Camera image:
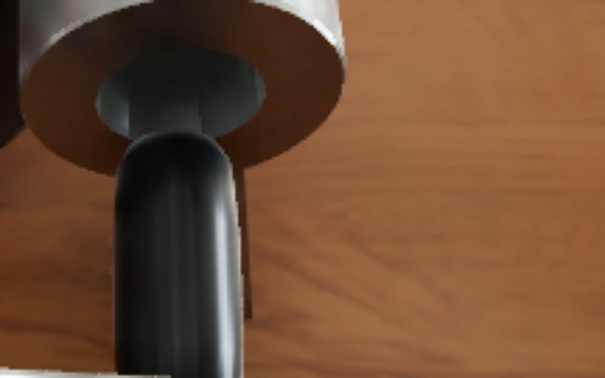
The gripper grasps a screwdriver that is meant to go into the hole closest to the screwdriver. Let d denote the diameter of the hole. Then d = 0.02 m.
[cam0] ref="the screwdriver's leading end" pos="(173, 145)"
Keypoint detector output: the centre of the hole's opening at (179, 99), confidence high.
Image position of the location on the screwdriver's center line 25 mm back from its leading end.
(177, 327)

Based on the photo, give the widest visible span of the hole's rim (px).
170 px

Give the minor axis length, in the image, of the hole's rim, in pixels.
96 px

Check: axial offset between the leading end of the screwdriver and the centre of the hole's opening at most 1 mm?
Yes

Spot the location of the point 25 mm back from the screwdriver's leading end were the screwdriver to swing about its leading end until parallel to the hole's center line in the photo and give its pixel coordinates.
(185, 324)

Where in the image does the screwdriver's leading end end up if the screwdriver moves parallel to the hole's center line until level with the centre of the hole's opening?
(173, 144)

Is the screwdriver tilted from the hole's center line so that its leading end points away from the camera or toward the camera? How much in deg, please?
Toward, 2°

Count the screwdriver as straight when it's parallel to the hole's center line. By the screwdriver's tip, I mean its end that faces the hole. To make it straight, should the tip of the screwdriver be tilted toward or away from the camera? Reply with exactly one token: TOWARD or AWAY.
AWAY

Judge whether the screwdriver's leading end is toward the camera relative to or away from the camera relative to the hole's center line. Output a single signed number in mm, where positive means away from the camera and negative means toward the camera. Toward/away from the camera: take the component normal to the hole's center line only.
10

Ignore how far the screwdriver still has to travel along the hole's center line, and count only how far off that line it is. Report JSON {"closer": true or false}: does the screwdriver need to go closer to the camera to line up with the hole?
{"closer": true}
